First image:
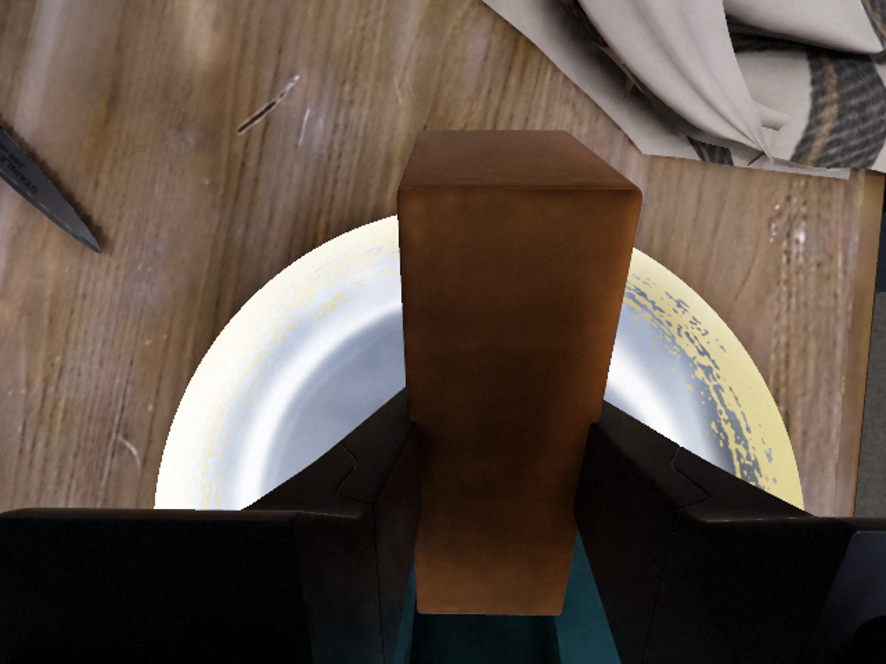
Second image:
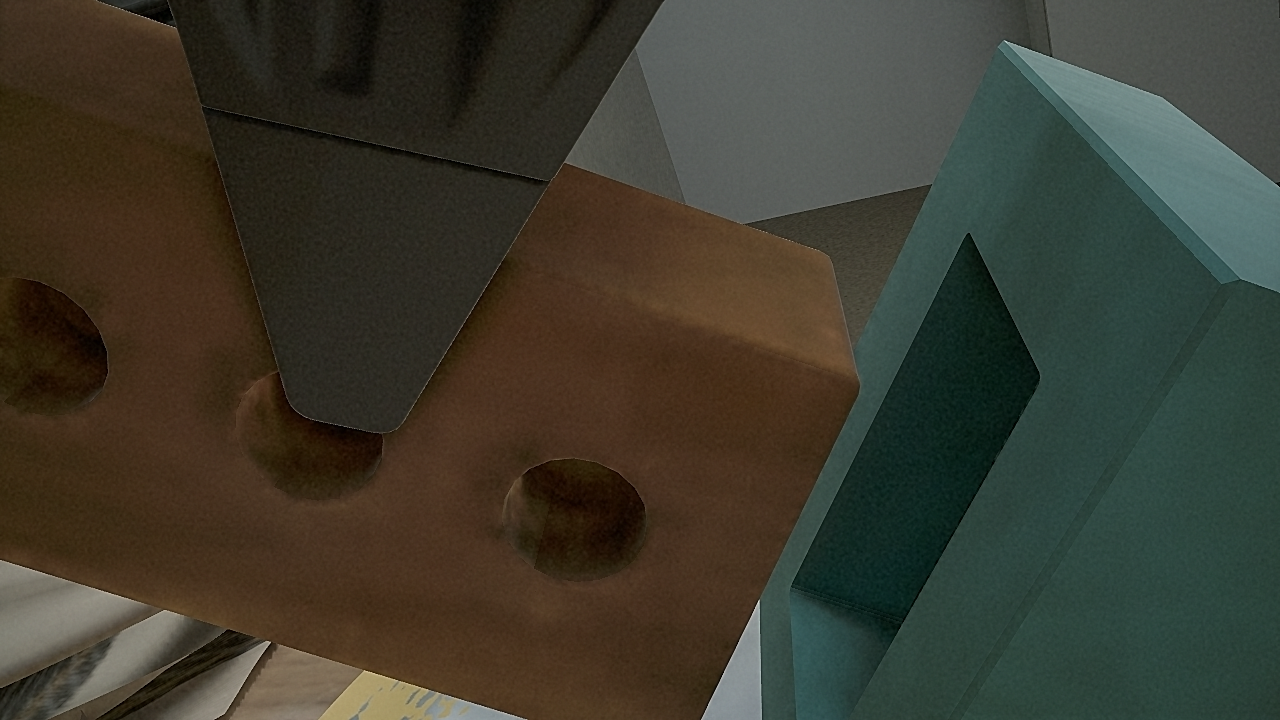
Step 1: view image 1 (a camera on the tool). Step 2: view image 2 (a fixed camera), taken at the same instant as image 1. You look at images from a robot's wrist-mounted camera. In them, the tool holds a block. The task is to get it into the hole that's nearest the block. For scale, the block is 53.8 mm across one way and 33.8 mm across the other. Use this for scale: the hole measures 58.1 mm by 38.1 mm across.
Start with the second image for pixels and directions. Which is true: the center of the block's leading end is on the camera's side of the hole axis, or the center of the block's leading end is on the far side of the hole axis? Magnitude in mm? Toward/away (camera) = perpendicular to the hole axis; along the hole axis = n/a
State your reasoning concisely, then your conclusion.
The second image: leading end at (760, 505), hole at (887, 507)
The first image: leading end at (483, 522), hole at (480, 570)
Let g be the gap along the axis, d the offset away from the second image's camera, and s the offset downward in the second image
s ≈ 4.3 mm
In the second image it looks 14.0 mm out along the axis: 0.95 g + 0.31 d - 0.01 s = 14.0
In the first image it looks 0.0 mm across the axis (right is positive): 0.81 d - 0.59 s = 0.0
Solving: g = 13.8 mm, d = 3.1 mm
=> Far side, 3.1 mm

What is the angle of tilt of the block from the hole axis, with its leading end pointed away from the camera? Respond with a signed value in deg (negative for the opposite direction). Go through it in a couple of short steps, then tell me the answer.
Leading end at (760, 505)
50 mm back along its center line: (351, 372)
If it were straight, that would be at (352, 374)
The difference has a component of 0.6 px towards the camera
At about 1.41 px/mm, that's 0.6 / 1.41 = 0.4 mm
Its tail end leans asin(0.4 / 50) = 0° that way
=> 0

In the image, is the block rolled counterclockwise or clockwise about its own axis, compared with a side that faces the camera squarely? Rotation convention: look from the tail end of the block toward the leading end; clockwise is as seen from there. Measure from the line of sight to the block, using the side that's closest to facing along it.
Clockwise

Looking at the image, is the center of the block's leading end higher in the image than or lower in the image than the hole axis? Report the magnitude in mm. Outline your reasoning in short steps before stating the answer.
Leading end at (760, 505), hole at (887, 507)
Gap along the axis ≈ 13.7 mm
Pushed straight in, it lands at (868, 540)
Its miss has a component of 36.7 px down in the image
Scale that way ≈ 8.5 px/mm
Offset = 36.7 / 8.5 = 4.3 mm
=> Lower, 4.3 mm

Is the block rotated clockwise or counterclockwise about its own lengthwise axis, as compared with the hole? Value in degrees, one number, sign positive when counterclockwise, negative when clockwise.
1
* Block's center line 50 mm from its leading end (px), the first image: (491, 376)
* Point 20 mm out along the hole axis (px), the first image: (483, 522)
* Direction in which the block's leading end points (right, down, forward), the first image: [0.00, 0.86, 0.50]
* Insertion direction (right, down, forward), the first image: [0.00, 0.87, 0.50]
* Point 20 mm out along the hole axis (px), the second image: (725, 455)
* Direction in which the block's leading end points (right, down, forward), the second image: [0.95, 0.32, 0.08]
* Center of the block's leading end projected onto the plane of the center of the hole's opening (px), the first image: (481, 554)

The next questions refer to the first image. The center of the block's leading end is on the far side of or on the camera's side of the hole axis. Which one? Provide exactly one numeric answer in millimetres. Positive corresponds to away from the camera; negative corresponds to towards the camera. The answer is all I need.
5.3

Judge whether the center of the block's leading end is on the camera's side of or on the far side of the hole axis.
Far side
